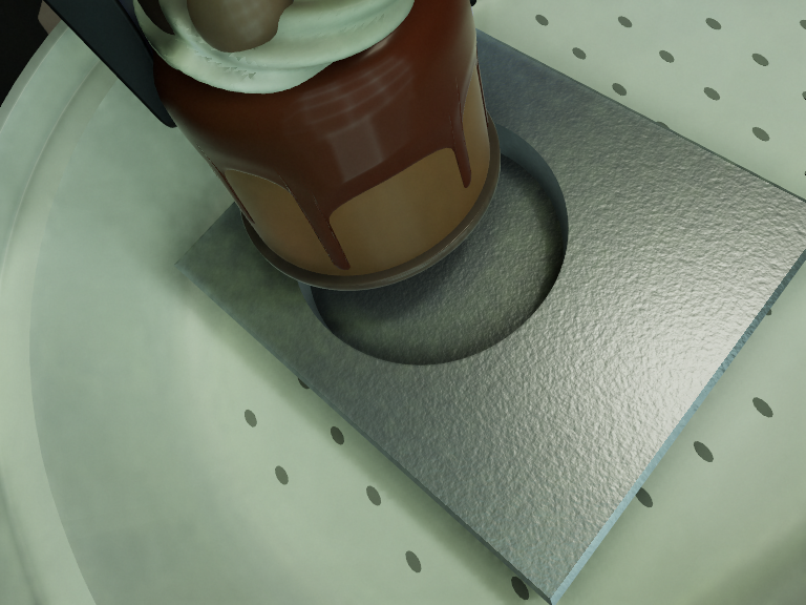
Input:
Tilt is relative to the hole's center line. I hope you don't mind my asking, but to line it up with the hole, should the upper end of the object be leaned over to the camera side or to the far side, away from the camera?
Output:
Camera side
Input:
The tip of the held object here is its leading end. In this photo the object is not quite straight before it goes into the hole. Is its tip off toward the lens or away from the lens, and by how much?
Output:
Toward the lens, 5°
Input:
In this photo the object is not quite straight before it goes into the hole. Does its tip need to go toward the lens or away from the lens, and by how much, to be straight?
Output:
Away from the lens, 5°
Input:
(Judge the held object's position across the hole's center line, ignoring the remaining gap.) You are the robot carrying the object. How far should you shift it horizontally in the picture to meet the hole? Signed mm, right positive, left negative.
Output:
+8.2 mm
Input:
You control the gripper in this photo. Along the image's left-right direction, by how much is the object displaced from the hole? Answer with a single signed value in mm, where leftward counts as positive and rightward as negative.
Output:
+8.2 mm
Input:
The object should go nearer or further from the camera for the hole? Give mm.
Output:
Nearer, 16.9 mm.
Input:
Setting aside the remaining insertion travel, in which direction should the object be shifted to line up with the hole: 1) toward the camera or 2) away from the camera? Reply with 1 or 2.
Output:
1
